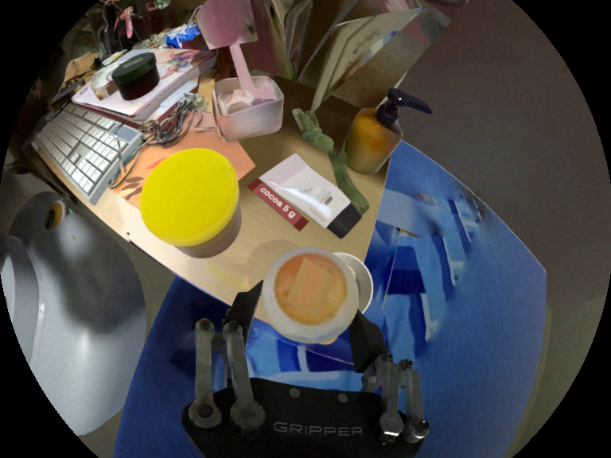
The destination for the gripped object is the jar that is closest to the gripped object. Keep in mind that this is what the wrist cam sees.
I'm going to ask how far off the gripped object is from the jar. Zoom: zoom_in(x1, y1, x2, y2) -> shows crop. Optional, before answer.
zoom_in(210, 190, 420, 400)
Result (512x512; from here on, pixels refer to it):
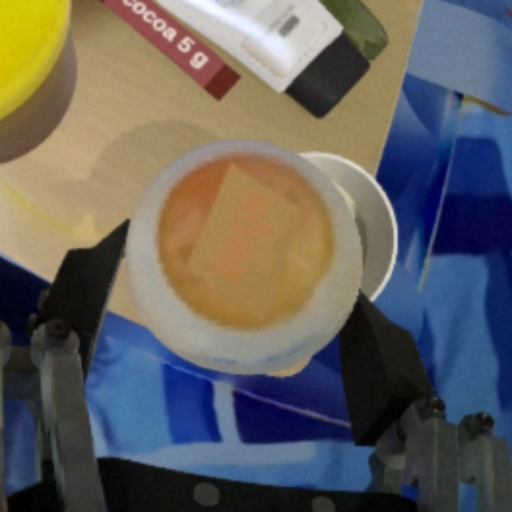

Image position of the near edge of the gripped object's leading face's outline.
(126, 282)

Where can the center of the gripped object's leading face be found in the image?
(238, 260)

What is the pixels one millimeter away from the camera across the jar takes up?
2.7

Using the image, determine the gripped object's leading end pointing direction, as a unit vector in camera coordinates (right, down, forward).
[-0.22, 0.46, 0.86]

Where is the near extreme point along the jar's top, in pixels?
(234, 257)

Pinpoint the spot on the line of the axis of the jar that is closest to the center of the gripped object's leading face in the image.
(335, 233)

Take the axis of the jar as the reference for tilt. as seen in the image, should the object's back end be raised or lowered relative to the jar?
it should be lowered.

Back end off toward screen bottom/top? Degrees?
Toward screen top, 7°

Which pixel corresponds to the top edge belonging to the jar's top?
(298, 153)

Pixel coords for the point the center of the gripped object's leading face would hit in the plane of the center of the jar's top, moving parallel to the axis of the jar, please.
(230, 262)

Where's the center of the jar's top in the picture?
(319, 237)

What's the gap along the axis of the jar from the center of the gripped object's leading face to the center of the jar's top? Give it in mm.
14.6 mm

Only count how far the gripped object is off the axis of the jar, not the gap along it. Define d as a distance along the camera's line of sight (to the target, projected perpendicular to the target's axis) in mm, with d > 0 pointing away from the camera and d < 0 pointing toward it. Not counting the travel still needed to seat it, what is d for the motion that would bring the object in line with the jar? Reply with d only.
32.8

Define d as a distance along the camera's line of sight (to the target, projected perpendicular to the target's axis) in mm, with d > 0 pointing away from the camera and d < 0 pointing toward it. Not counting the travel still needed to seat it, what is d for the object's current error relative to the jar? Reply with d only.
-32.8

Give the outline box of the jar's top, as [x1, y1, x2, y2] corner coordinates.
[233, 153, 397, 324]
